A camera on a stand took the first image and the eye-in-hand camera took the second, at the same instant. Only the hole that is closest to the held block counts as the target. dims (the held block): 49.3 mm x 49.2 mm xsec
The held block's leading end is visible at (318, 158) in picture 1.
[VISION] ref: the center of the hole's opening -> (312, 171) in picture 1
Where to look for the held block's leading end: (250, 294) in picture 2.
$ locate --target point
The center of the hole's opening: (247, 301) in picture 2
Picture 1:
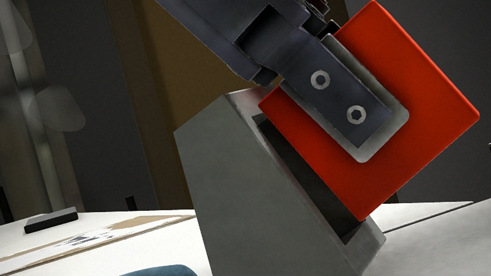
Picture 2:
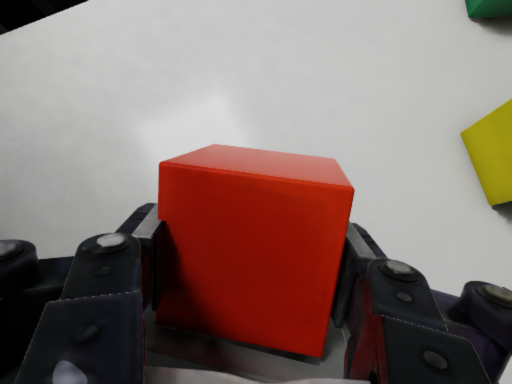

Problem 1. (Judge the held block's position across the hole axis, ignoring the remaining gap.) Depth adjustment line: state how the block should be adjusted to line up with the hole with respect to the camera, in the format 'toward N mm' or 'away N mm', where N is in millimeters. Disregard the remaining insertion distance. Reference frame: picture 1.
away 0.6 mm
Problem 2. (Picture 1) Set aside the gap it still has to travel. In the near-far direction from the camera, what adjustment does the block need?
Move it farther from the camera.
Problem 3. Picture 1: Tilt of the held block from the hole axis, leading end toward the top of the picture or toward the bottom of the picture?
Down
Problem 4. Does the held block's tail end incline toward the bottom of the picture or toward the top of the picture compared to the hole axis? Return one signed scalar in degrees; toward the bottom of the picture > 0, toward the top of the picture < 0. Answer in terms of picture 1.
-5
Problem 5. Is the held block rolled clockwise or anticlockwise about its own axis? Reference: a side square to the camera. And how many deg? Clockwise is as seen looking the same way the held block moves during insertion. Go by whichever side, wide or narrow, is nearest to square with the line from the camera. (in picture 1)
3 degrees clockwise
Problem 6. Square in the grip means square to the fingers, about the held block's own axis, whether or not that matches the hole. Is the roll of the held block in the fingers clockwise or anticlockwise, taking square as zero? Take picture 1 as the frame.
Clockwise
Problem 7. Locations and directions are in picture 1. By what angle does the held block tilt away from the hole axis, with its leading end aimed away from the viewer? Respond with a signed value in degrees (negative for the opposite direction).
-4
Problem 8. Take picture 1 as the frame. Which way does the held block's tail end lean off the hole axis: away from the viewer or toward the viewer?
Away
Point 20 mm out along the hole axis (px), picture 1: (359, 136)
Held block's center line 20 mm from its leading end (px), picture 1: (362, 119)
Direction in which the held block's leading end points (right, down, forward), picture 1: [-0.73, 0.66, 0.17]
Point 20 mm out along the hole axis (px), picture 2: (257, 251)
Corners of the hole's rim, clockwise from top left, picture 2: (202, 261), (311, 286), (320, 366), (152, 324)
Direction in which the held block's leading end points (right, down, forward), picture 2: [-0.10, 0.96, 0.26]
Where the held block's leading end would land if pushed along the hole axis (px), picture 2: (248, 304)
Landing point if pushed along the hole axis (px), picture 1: (307, 166)
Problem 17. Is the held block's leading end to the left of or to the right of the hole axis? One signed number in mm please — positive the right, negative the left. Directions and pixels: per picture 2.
0.5
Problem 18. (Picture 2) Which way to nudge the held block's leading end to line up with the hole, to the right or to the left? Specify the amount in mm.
0.5 mm left
